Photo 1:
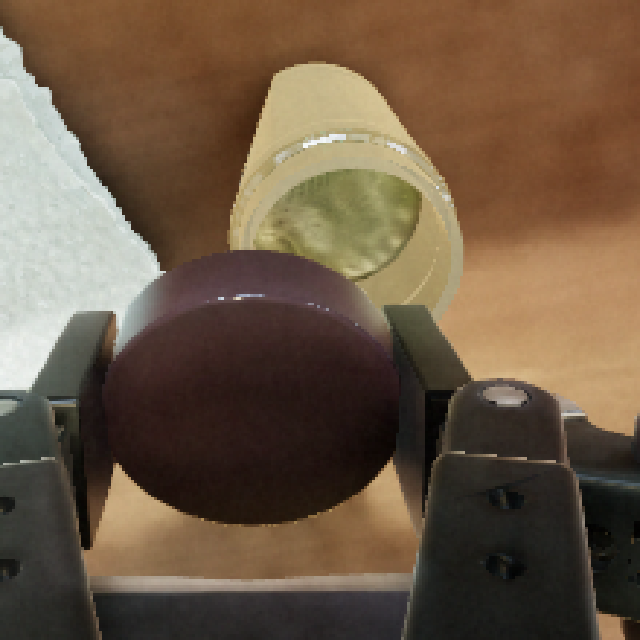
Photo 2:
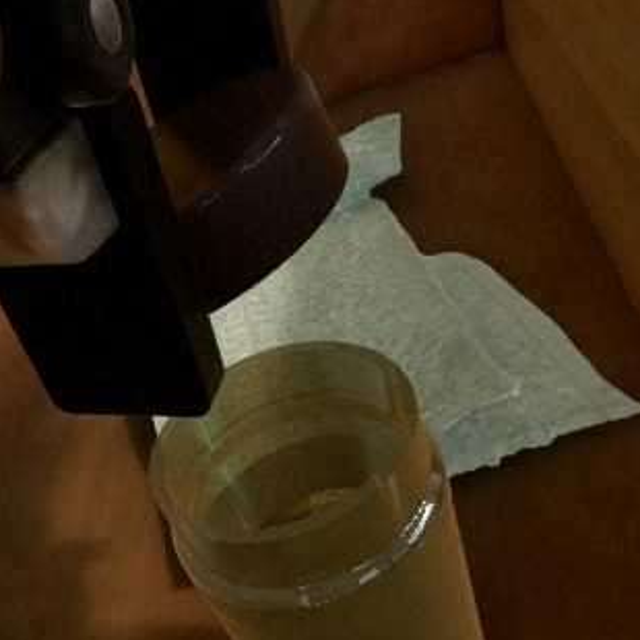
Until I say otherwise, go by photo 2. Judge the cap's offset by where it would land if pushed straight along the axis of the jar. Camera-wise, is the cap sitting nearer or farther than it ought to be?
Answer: farther
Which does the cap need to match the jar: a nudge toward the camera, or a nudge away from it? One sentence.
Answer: It needs a nudge toward the camera.
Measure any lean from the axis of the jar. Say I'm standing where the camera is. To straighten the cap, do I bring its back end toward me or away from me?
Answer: Toward
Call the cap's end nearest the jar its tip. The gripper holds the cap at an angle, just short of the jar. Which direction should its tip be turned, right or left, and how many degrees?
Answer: Left, 10 degrees
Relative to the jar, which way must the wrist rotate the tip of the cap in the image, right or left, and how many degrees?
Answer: Left, 10 degrees
